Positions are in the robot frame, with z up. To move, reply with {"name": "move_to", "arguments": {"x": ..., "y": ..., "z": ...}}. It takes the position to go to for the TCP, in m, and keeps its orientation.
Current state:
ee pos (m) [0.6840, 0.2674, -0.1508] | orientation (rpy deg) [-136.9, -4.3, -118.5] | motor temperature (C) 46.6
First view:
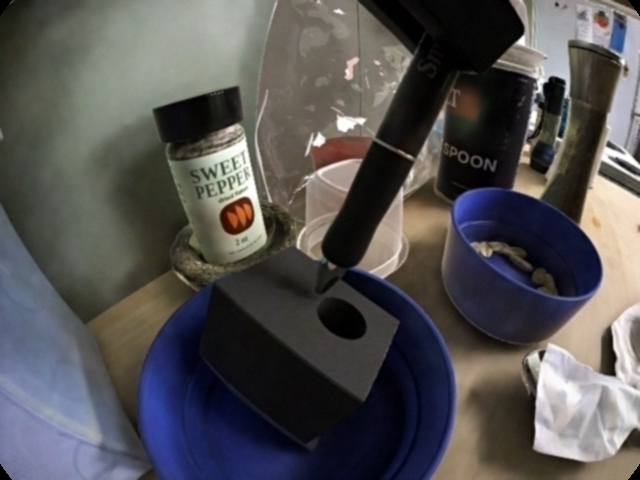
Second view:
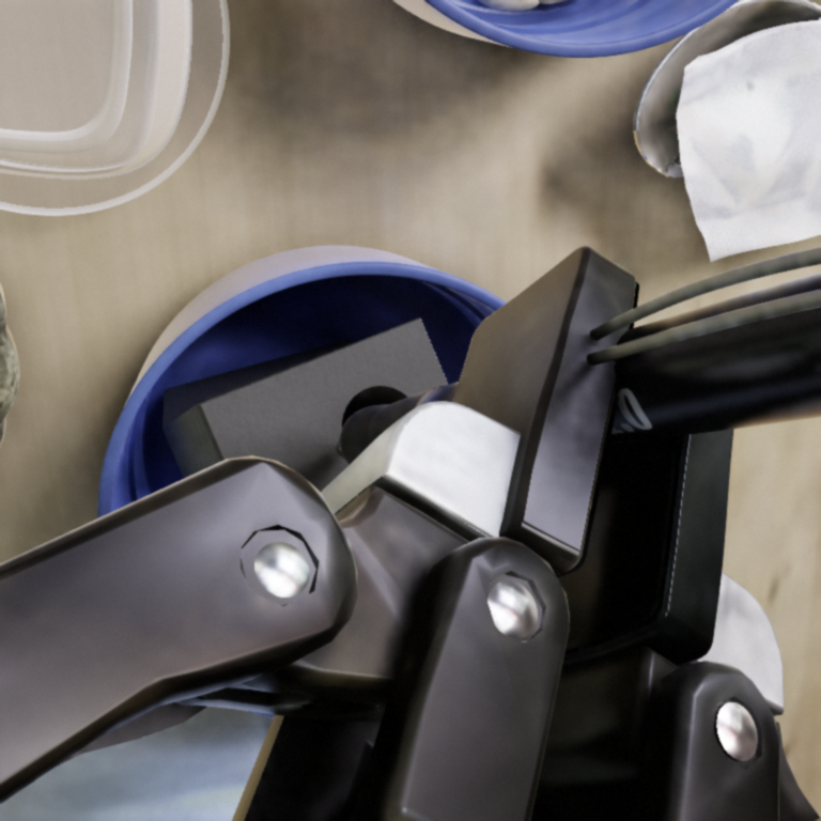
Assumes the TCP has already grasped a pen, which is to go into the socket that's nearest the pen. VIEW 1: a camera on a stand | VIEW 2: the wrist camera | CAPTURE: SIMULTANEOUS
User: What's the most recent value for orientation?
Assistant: [-136.9, -4.3, -118.5]
